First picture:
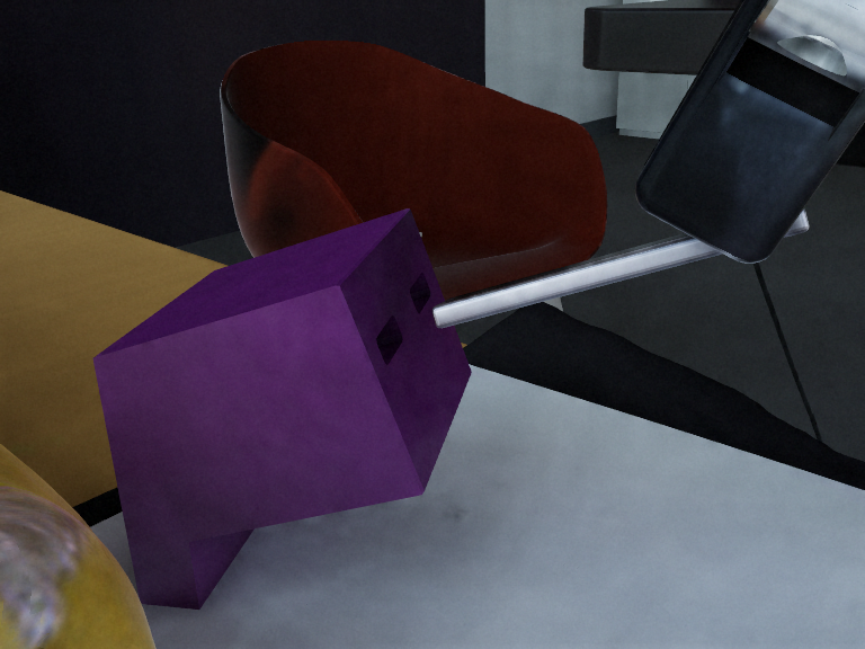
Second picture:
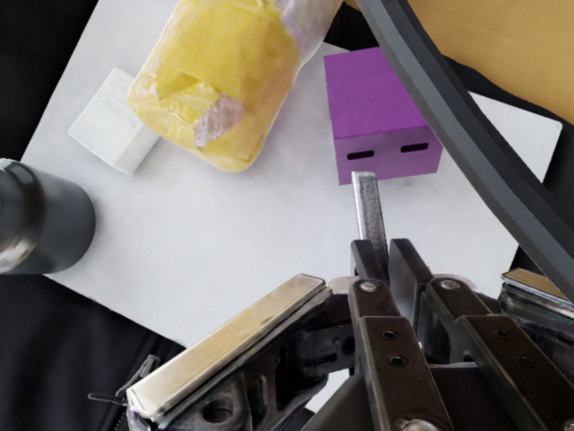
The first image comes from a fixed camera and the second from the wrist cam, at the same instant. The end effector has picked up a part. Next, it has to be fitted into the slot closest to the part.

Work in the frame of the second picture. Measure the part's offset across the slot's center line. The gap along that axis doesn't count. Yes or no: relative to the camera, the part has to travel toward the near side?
No

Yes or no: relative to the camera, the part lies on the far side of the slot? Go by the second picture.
No

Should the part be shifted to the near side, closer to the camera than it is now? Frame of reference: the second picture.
No

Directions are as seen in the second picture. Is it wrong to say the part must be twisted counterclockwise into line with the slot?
No

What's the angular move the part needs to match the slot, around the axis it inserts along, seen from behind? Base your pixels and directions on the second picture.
13 degrees counterclockwise

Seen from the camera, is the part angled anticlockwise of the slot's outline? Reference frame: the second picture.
No

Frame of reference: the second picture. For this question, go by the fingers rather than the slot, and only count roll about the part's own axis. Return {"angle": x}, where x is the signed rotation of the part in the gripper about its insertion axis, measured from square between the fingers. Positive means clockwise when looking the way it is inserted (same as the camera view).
{"angle": 5}

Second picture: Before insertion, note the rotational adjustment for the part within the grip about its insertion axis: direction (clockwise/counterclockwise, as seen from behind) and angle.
Counterclockwise, 5°
